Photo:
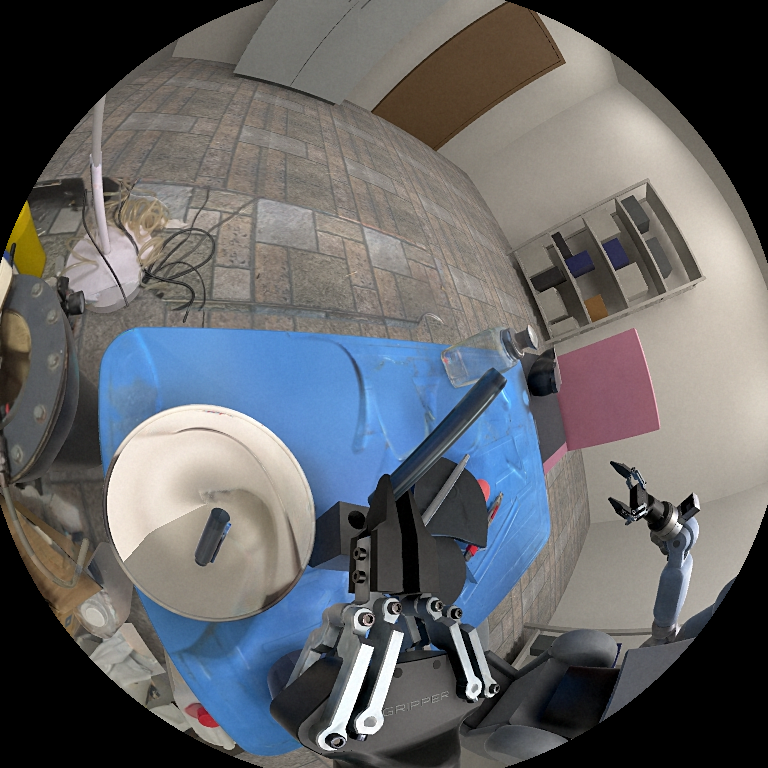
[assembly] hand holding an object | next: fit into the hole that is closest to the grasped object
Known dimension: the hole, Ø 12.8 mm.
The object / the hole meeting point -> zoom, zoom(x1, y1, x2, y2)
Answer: zoom(310, 430, 460, 580)
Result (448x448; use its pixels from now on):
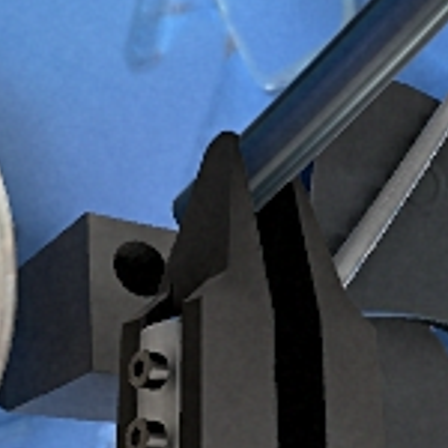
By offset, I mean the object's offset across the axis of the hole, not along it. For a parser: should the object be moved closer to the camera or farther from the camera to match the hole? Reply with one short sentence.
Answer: It should be moved farther from the camera.
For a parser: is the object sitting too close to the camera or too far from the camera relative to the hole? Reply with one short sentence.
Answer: It is too close to the camera.
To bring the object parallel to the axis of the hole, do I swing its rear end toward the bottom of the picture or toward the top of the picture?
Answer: Down
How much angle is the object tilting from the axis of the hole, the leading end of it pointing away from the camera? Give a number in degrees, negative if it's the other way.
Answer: -12
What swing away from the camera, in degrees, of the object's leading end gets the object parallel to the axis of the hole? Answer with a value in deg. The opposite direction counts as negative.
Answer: +12
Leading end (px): [198, 219]
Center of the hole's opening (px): [141, 268]
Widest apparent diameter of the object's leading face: 64 px
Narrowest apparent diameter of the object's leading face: 37 px
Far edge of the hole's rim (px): [161, 254]
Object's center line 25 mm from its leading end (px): [288, 134]
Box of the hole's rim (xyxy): [113, 240, 168, 297]
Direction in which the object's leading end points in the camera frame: [-0.60, 0.75, 0.28]
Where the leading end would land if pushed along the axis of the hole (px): [123, 272]
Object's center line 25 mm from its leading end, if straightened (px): [284, 157]
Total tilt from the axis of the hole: 13 deg
